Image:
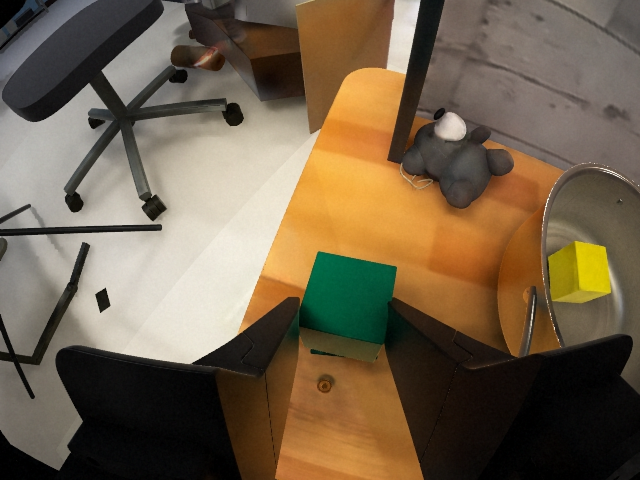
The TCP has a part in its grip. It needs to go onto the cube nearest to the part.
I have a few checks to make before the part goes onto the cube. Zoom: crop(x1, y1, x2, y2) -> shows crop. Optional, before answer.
crop(280, 260, 410, 390)
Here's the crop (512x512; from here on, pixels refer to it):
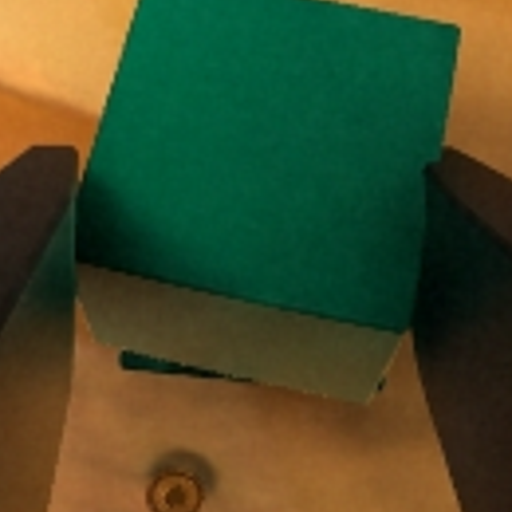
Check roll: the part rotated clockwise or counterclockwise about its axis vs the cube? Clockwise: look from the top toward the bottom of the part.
Clockwise
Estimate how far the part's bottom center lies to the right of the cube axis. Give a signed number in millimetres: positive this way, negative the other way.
-1
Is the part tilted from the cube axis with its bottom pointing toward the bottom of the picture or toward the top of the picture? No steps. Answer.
Down
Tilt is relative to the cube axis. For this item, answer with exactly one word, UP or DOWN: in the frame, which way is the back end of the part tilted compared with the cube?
UP
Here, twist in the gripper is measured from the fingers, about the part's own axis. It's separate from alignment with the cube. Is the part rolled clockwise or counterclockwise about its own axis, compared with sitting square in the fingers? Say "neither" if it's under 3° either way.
Clockwise
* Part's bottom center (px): [261, 247]
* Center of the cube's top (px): [264, 251]
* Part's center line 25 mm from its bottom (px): [269, 155]
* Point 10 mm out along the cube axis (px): [268, 241]
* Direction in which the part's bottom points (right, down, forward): [0.05, 0.56, 0.83]
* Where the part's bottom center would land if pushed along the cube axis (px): [259, 252]
